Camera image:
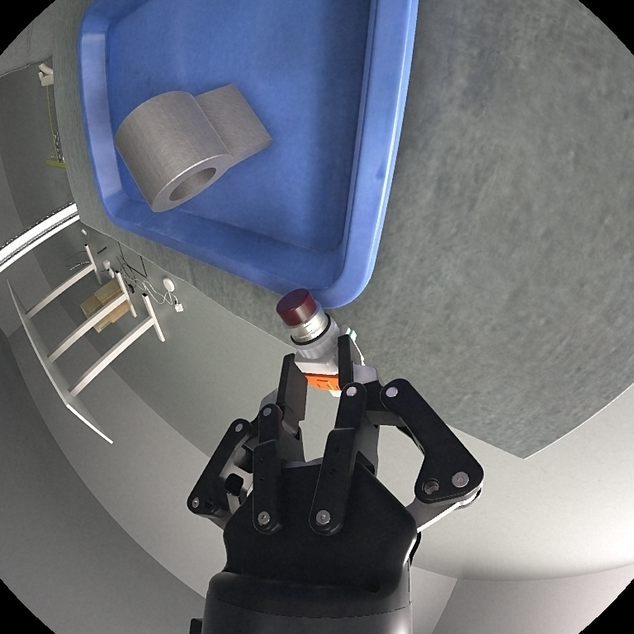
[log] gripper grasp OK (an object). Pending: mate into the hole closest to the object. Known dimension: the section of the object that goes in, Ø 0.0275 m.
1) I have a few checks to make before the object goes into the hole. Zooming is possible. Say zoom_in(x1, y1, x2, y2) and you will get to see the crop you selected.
zoom_in(50, 130, 420, 500)
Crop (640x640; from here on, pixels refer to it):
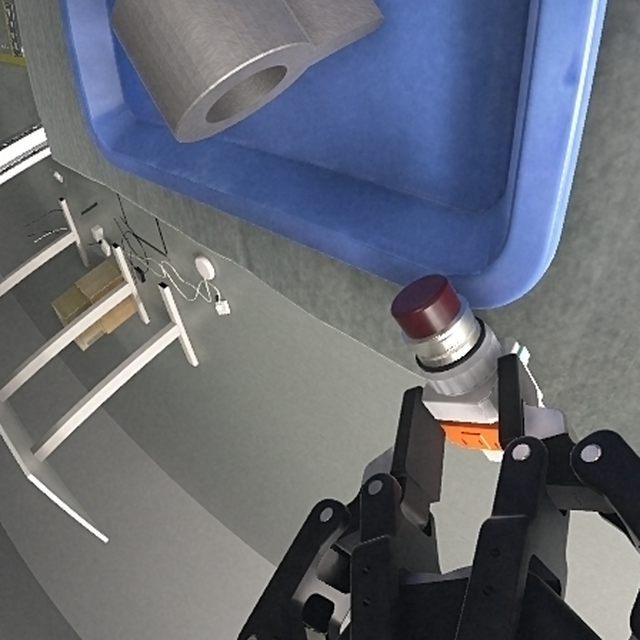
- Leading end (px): (417, 292)
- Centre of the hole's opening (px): (246, 94)
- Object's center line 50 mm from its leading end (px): (486, 396)
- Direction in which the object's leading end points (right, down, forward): [-0.46, -0.73, -0.51]
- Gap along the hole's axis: 81.9 mm
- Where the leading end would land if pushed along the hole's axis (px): (274, 73)
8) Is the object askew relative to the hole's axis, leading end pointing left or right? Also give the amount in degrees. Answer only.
0°
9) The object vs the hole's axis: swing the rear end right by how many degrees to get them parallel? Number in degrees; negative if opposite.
0
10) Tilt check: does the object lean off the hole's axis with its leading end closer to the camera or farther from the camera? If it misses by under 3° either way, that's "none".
Closer
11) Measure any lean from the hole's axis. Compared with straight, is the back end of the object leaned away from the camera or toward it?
Away from the camera
